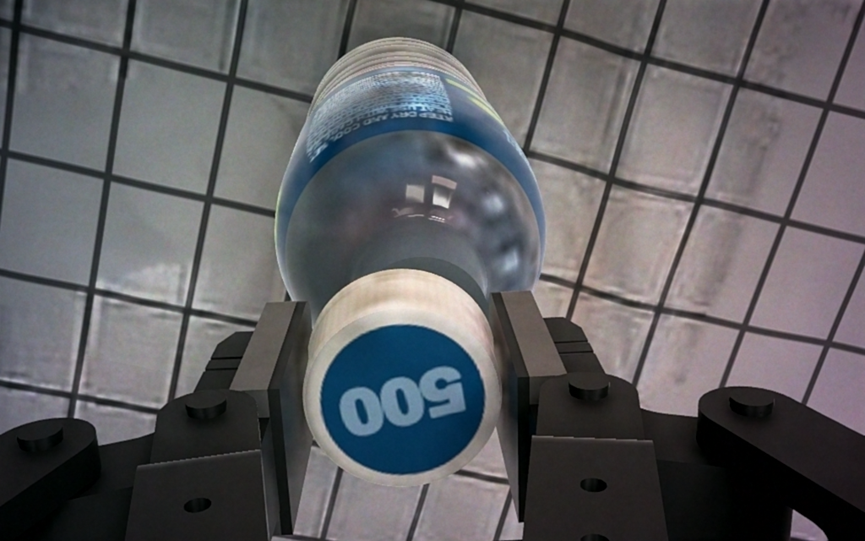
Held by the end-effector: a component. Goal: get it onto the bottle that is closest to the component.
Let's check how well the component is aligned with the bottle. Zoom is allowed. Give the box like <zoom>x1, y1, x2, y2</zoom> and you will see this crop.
<zoom>230, 181, 590, 541</zoom>
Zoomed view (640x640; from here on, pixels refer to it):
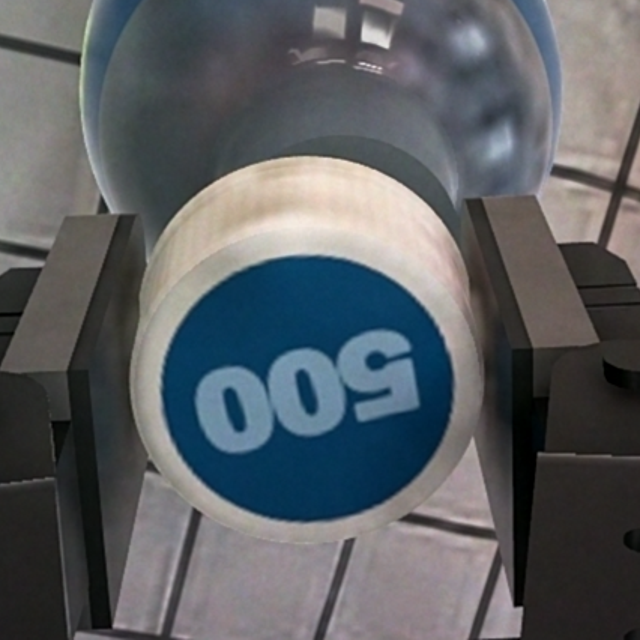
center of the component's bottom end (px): (306, 313)
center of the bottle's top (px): (340, 250)
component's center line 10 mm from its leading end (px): (307, 357)
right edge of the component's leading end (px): (471, 299)
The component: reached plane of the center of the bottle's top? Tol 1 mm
no
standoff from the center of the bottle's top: 14.9 mm
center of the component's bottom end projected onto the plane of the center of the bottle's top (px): (302, 252)
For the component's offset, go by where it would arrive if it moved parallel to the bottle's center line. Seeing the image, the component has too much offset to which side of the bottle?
The left
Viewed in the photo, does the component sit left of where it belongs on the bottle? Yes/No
Yes
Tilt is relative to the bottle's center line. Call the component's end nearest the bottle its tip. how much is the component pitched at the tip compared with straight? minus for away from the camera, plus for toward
-2.2°
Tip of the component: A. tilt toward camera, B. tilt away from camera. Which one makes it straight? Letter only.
A
